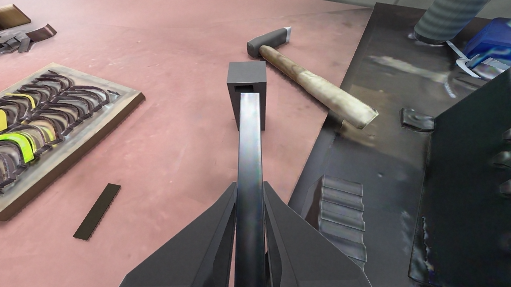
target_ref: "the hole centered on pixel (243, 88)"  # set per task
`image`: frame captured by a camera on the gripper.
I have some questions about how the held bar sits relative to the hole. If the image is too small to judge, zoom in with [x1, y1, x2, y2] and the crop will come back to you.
[190, 70, 290, 170]
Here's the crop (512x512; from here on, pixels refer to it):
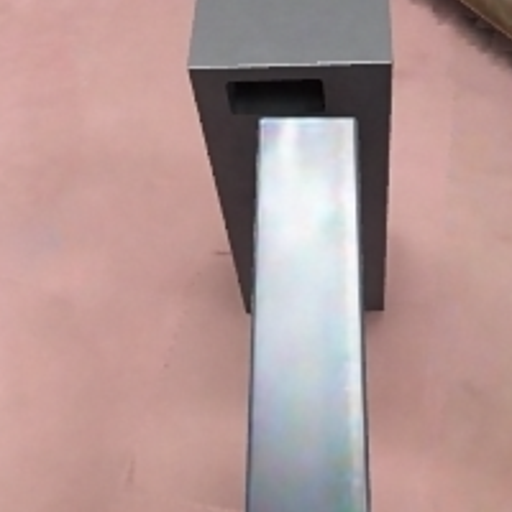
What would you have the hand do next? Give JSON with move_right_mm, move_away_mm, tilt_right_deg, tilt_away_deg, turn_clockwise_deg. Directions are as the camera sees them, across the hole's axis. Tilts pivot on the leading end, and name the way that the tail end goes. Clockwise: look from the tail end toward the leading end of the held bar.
{"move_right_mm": -7.0, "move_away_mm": 4.5, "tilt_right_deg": -1, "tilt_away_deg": -6, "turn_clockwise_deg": -2}
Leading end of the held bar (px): (308, 128)
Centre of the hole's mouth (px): (276, 97)
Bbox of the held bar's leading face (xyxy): [258, 114, 358, 142]
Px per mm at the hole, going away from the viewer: 3.8
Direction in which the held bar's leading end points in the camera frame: [-0.01, -0.91, 0.41]
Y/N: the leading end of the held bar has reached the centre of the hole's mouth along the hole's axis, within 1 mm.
No
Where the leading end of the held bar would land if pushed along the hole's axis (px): (309, 82)
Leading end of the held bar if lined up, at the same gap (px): (273, 143)
